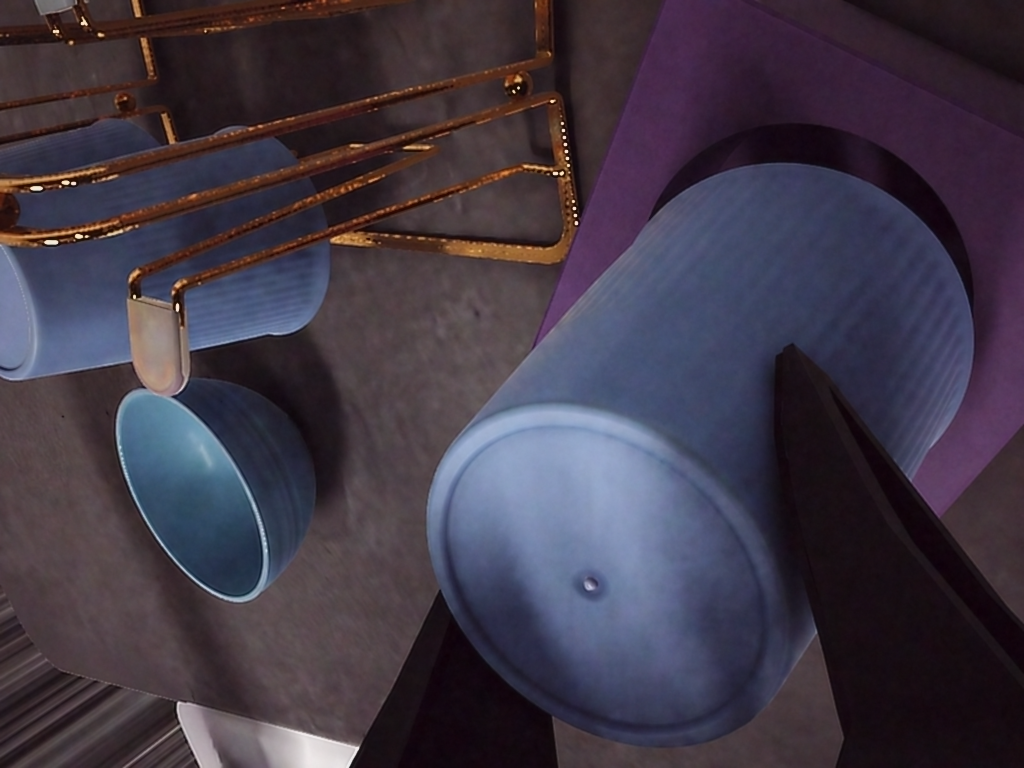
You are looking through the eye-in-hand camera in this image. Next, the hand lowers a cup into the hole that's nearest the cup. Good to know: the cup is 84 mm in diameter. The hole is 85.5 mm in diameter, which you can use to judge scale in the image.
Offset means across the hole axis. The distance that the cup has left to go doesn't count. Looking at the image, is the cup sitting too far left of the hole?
No
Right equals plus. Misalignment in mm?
5 mm
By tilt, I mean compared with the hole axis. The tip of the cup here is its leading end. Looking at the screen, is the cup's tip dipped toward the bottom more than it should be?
Yes
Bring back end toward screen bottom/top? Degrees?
Toward screen bottom, 3°
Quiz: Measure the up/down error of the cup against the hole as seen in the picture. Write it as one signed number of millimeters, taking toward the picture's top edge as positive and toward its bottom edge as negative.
-4 mm
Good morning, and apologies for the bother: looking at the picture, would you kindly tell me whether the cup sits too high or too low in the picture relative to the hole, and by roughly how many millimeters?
Too low, by 4 mm
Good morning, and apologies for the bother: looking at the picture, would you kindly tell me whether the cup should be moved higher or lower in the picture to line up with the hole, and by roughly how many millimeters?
Higher, by 4 mm
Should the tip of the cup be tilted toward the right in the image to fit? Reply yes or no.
yes
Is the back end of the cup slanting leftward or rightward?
It slants rightward.
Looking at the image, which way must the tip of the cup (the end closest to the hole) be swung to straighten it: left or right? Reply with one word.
right
